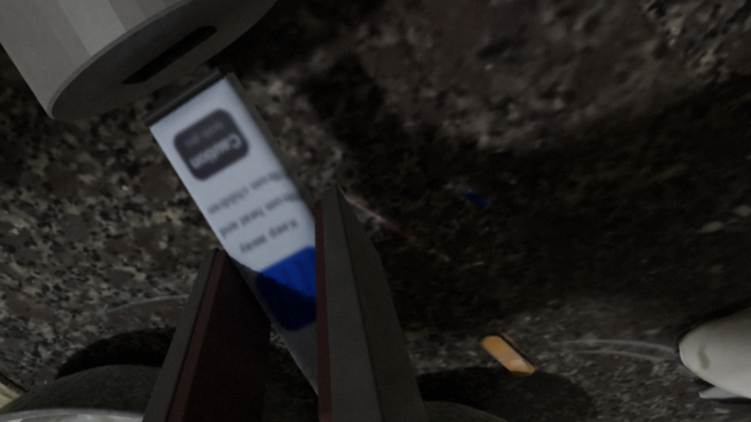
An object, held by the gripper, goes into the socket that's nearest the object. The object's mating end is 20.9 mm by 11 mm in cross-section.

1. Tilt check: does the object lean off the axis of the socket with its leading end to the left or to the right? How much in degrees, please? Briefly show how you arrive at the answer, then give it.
Leading end at (186, 90)
50 mm back along its center line: (304, 289)
If it were straight, that would be at (302, 292)
The difference has a component of 3.2 px to the right
At about 4.37 px/mm, that's 3.2 / 4.37 = 0.7 mm
Its rear end leans asin(0.7 / 50) = 1° that way, so its leading end points to the left
=> left, 1 deg

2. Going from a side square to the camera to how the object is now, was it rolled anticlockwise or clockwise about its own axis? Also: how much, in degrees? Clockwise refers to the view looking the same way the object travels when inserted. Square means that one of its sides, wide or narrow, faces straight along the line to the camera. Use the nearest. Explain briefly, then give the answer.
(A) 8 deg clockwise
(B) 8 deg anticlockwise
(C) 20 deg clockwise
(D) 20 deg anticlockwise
Across its leading end, its midline runs from (149, 115) to (225, 64)
Square to the camera, that would run from (144, 115) to (227, 65)
So it's rolled about 20° anticlockwise
=> D

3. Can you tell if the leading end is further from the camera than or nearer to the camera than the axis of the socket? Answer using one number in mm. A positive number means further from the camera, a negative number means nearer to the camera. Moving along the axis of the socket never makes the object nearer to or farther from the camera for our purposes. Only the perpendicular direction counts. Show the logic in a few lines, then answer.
Leading end at (186, 90), socket at (170, 56)
Gap along the axis ≈ 7.8 mm
Pushed straight in, it lands at (165, 55)
Its miss has a component of 3.7 px nearer to the camera
Scale that way ≈ 1.11 px/mm
Offset = 3.7 / 1.11 = 3.3 mm
=> -3.3
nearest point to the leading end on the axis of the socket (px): (190, 90)
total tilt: 1 deg
